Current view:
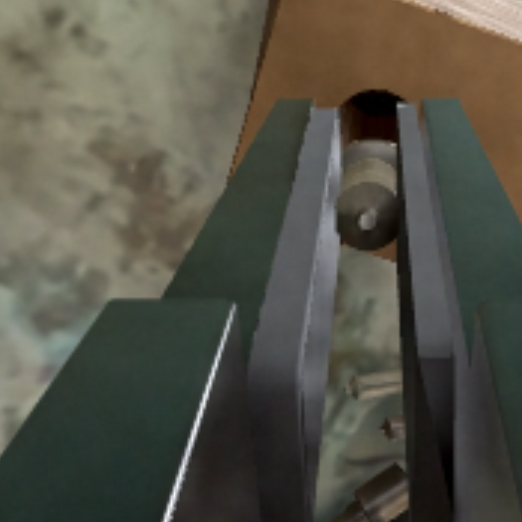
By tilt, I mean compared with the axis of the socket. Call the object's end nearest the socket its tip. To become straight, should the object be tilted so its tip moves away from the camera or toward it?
It should be tilted so its tip moves toward the camera.
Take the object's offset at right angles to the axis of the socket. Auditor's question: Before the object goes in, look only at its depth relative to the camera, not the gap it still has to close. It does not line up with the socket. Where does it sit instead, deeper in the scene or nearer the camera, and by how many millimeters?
Deeper in the scene, 6.1 mm
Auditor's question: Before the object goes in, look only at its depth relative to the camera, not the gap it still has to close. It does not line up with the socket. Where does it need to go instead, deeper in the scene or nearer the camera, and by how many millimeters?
Nearer the camera, 6.1 mm
